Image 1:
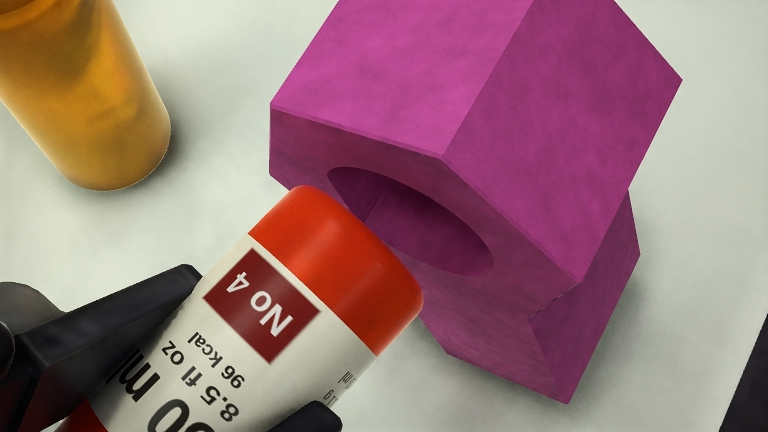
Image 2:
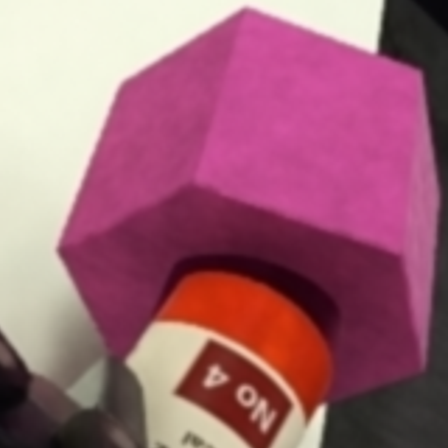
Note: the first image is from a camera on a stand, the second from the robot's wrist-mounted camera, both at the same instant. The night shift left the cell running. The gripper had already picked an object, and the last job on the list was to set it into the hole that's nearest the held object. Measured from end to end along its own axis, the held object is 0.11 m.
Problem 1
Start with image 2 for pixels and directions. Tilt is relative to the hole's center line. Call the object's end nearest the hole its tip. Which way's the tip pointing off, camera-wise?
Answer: Away from the camera.

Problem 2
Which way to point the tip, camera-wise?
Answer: Toward the camera.

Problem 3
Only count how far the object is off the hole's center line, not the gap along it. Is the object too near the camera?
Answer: Yes

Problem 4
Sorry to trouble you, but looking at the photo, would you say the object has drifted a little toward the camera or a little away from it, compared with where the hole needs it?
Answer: toward

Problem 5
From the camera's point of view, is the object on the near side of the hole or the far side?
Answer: The near side.

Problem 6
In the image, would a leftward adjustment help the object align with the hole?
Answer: Yes

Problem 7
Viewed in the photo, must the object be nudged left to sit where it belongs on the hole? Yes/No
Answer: Yes

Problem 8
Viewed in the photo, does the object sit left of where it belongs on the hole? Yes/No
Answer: No

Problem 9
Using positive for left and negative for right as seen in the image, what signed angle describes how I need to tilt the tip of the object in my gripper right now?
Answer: 16°
